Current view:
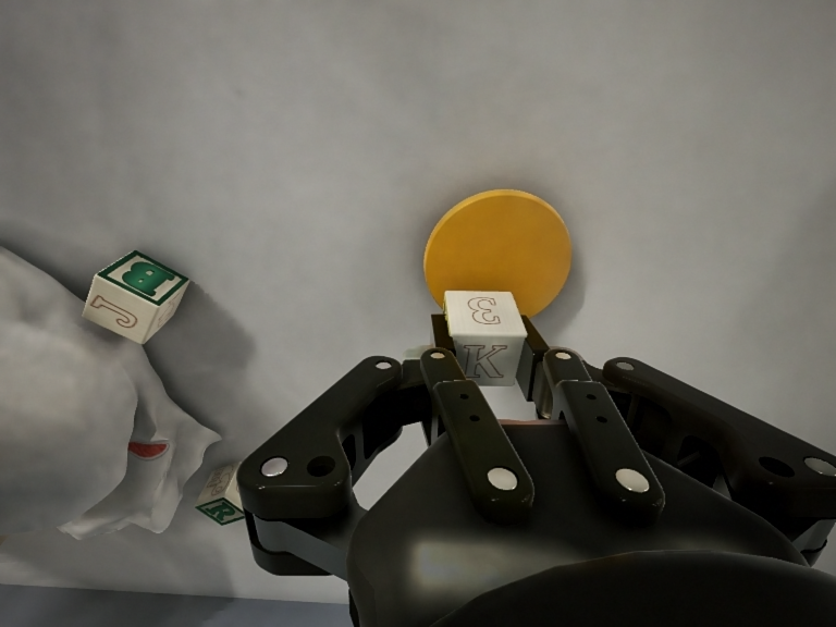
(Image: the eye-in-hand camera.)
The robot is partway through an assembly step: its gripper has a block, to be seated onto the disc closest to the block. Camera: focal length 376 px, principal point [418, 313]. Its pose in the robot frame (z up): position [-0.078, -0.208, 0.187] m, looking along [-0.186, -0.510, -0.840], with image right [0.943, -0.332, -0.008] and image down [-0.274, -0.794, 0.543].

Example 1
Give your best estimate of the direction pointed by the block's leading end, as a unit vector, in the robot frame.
[0.00, 0.08, -1.00]
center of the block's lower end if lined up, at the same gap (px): [504, 286]
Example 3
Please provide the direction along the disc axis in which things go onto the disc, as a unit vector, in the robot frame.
[0.00, 0.00, -1.00]
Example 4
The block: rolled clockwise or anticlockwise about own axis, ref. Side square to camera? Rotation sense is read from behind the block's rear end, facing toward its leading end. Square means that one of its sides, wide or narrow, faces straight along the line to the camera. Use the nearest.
clockwise
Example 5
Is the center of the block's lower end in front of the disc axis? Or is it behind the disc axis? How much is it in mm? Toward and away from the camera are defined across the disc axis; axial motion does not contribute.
behind, 11.3 mm
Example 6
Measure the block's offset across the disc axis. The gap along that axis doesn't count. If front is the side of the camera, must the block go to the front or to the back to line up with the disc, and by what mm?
To the front, 11.3 mm.
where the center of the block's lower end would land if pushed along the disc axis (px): [470, 297]
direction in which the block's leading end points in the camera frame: [-0.02, -0.60, 0.80]
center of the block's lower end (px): [474, 316]
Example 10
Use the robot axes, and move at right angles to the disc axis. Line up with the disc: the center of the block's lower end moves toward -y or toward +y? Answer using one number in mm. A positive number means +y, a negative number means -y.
11.3
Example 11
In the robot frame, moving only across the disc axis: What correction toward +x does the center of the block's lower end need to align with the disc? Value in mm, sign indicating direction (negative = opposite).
17.0
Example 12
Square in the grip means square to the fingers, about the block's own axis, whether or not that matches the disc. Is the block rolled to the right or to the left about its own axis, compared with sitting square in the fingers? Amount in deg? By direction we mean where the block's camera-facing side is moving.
right, 1 degree
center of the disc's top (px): [497, 268]
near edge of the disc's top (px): [479, 198]
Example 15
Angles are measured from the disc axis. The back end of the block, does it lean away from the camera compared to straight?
Yes
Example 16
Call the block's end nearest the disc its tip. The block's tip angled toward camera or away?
toward
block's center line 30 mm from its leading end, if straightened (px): [482, 357]
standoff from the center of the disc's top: 18.2 mm
